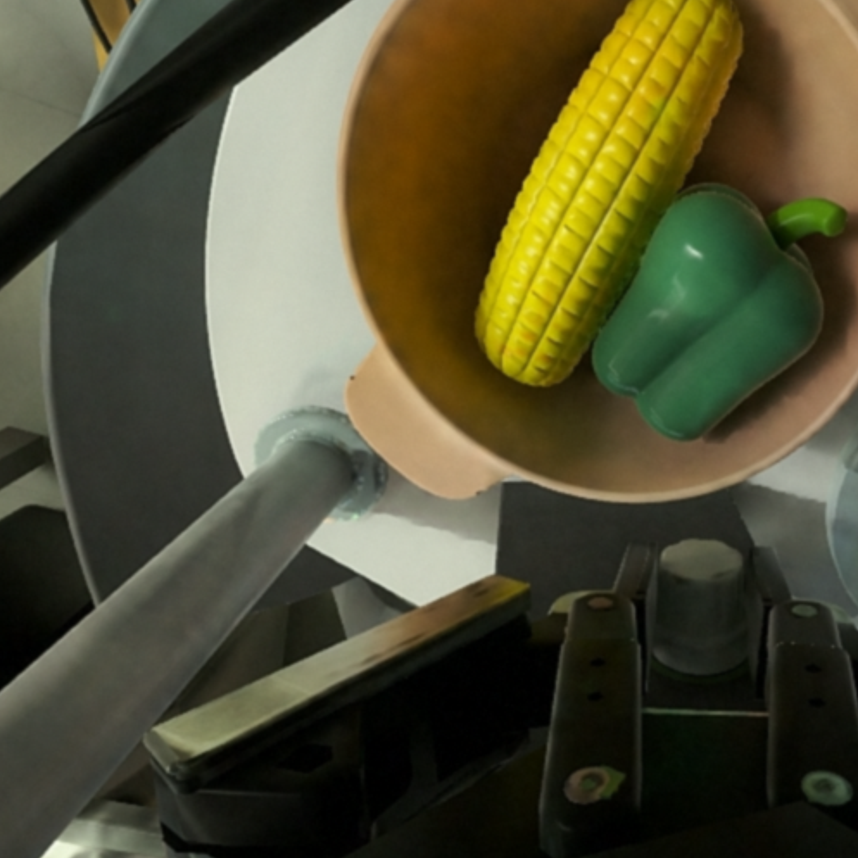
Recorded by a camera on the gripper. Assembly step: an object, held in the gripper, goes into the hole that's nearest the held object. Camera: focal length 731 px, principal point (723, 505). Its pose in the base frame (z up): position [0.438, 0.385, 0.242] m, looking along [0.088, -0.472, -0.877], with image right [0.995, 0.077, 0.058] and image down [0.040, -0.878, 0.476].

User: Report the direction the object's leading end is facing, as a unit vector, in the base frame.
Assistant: [0.06, -1.00, 0.02]
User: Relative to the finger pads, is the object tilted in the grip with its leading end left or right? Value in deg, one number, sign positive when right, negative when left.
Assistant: 2
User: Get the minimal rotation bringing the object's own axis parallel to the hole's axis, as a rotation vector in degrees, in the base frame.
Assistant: [1, 0, -3]
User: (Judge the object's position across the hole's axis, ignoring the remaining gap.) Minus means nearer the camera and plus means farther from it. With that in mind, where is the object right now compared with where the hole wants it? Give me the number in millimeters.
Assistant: -4.6 mm
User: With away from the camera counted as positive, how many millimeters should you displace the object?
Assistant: 4.6 mm
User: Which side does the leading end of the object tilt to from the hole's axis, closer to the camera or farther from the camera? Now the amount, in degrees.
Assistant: closer, 1°
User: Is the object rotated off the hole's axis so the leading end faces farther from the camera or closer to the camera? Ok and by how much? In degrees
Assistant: closer, 1°
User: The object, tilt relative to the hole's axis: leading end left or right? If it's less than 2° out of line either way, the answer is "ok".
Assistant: right
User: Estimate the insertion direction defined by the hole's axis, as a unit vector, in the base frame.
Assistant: [0.00, -1.00, 0.00]
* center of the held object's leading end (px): (700, 642)
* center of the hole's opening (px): (699, 638)
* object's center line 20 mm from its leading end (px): (700, 573)
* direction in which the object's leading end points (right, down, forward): [-0.02, 0.89, 0.46]
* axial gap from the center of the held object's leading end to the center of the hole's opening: 2.4 mm
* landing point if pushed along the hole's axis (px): (699, 650)
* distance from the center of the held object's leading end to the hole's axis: 4.6 mm
